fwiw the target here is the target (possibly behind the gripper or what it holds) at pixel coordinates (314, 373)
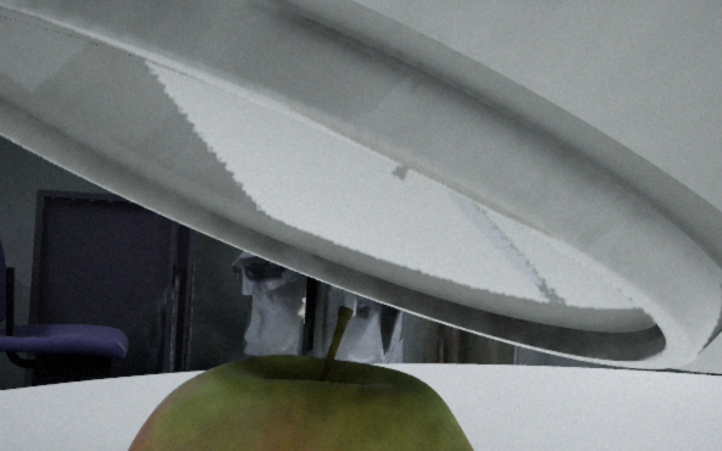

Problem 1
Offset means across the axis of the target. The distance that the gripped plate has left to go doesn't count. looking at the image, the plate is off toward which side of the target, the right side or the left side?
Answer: the left side
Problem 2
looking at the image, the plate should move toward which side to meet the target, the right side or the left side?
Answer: the right side
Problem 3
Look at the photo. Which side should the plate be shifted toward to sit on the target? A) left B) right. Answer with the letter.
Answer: B
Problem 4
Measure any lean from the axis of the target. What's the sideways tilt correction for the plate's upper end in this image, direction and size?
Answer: Left, 19°
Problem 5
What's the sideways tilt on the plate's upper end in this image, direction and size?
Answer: Right, 19°
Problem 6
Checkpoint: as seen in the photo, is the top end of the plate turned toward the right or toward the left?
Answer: right
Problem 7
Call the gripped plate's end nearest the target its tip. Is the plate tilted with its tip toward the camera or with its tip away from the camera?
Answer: It's tilted 6° with its tip toward the camera.
